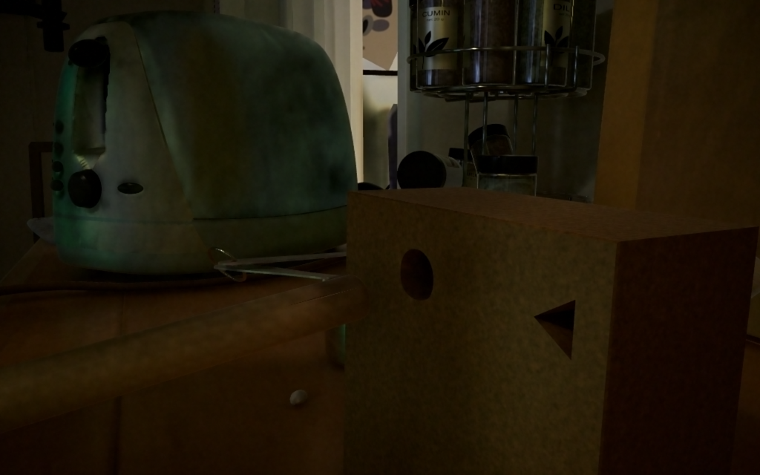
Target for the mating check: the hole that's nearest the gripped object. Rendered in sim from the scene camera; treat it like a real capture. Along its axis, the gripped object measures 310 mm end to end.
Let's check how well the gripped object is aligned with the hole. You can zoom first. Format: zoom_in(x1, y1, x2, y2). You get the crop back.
zoom_in(250, 170, 500, 420)
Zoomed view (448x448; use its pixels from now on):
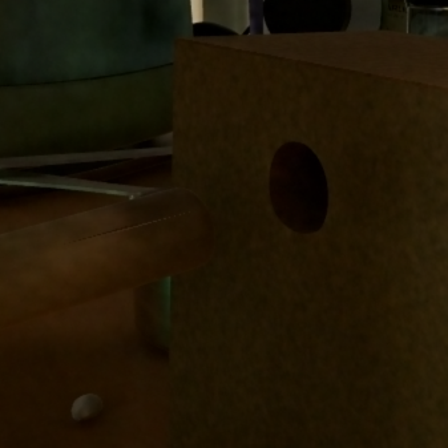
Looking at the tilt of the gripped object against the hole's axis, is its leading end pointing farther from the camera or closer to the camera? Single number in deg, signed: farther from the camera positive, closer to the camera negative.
-2
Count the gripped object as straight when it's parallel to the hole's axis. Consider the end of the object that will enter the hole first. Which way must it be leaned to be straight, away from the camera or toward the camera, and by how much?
Away from the camera, 2°
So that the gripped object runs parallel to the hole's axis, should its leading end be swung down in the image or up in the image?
Down
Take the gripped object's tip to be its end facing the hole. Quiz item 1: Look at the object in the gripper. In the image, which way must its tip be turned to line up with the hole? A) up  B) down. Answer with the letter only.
B
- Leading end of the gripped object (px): (202, 224)
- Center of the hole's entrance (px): (297, 189)
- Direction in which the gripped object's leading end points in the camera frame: [0.84, -0.20, 0.50]
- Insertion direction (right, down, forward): [0.85, -0.07, 0.53]
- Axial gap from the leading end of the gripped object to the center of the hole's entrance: 15 mm
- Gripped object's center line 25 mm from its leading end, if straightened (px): (17, 249)
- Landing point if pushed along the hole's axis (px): (298, 211)
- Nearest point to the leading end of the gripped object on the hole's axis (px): (201, 201)
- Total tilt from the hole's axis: 8 deg
